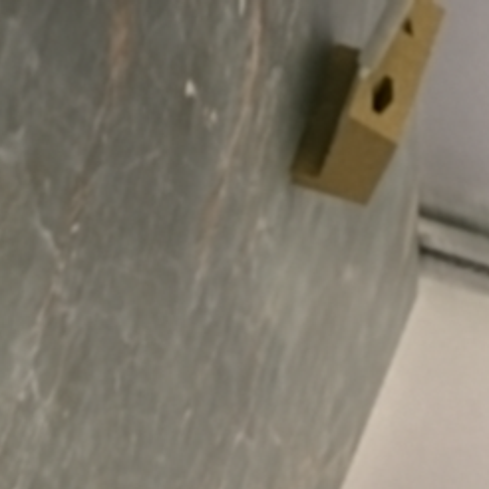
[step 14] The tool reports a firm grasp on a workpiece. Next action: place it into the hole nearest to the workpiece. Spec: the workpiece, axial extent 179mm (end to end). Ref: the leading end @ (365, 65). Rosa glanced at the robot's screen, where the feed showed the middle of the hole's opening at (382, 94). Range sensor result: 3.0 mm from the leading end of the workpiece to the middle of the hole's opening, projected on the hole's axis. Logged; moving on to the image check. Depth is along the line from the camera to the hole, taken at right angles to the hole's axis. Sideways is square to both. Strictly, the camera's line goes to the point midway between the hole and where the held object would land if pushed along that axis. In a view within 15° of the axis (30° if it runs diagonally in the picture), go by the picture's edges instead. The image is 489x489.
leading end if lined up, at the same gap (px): (384, 89)
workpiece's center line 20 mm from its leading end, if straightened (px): (381, 29)
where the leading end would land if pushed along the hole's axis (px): (363, 70)
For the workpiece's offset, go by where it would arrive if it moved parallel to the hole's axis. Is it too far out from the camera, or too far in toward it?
Too far out from the camera, 3.5 mm.
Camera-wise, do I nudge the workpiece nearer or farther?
nearer
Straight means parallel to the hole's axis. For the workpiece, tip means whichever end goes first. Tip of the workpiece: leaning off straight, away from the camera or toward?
Away
